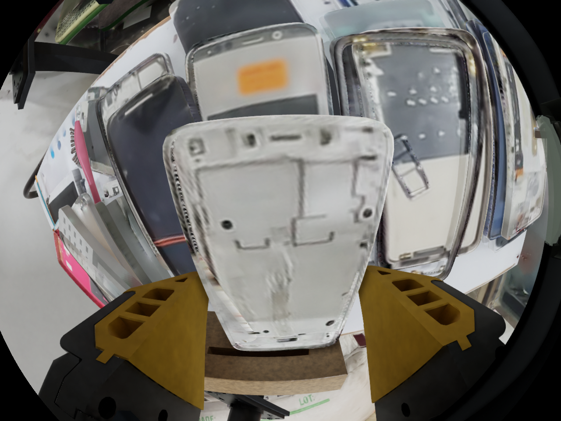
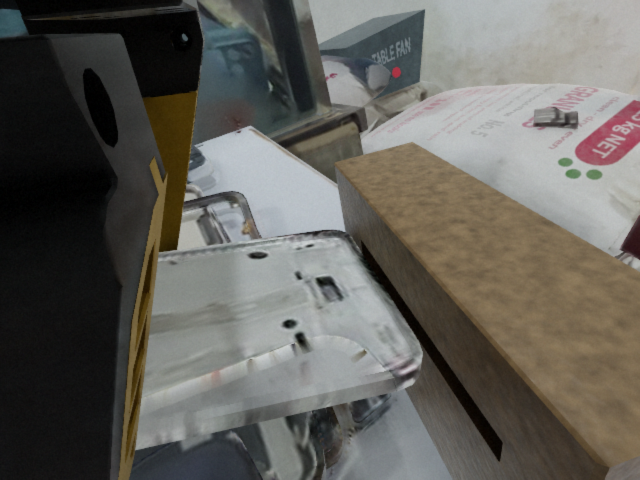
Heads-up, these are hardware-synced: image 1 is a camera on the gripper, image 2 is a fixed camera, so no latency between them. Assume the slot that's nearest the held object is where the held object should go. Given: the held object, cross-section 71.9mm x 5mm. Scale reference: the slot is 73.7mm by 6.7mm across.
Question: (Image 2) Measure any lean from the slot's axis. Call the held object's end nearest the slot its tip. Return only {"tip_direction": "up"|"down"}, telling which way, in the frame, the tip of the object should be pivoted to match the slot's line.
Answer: {"tip_direction": "up"}
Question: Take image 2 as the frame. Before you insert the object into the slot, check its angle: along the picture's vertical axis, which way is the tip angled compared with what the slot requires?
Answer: Down
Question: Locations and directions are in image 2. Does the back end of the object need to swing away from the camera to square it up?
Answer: Yes
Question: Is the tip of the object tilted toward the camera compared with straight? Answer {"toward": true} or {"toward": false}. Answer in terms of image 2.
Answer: {"toward": false}
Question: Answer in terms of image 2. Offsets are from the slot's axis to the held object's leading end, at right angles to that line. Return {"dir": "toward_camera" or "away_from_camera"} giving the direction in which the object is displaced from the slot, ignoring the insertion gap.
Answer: {"dir": "away_from_camera"}
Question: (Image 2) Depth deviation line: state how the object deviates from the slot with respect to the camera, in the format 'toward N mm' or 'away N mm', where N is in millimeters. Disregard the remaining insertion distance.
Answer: away 16.9 mm
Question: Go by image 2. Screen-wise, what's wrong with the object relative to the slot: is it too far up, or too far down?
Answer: It's too far up on the screen.
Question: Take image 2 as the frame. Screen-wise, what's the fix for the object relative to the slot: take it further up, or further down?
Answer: Take it further down on the screen.
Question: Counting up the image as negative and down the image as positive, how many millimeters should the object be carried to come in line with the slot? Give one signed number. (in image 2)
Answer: +10.8 mm
